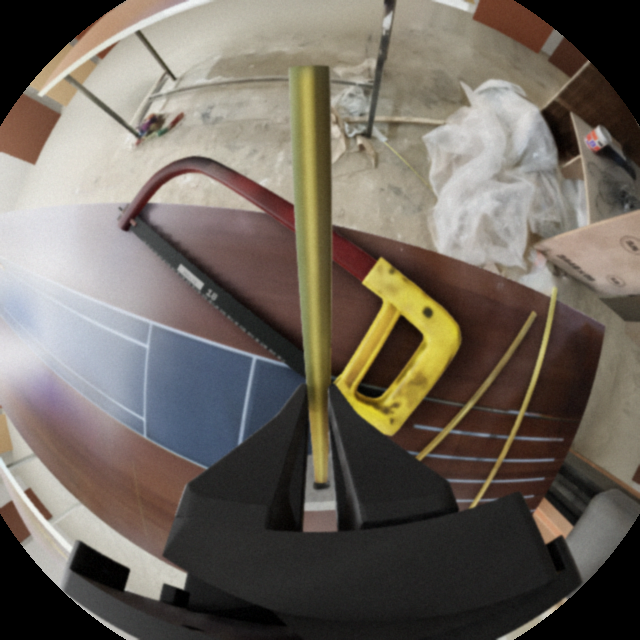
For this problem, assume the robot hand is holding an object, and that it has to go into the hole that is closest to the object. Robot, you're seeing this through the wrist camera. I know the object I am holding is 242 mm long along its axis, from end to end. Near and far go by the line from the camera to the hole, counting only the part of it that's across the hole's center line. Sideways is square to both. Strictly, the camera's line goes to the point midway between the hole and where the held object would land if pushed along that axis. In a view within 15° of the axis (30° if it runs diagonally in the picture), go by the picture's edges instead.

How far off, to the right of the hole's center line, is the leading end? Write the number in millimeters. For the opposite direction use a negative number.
1.2

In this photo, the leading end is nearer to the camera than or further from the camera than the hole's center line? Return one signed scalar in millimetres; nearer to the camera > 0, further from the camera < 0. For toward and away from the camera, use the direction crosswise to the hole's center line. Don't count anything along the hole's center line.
3.9

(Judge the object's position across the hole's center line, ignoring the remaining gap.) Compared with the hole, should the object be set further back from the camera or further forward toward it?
Further back

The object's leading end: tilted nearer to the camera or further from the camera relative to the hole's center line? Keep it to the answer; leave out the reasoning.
Further

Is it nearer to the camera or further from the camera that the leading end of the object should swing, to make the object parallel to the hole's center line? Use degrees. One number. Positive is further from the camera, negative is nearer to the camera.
-15

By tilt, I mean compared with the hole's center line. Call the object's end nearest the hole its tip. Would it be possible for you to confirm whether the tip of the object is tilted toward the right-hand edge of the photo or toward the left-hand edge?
It is tilted toward the left-hand edge.

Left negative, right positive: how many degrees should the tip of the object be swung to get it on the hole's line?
7°

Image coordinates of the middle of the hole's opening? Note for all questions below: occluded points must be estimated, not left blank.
(321, 484)

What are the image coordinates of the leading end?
(321, 480)

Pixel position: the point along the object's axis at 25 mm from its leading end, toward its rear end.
(320, 470)

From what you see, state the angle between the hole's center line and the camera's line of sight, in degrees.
31

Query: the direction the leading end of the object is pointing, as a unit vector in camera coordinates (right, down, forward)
[0.01, 0.80, 0.59]

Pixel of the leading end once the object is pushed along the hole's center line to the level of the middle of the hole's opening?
(324, 487)

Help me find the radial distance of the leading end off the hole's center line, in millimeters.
4.1
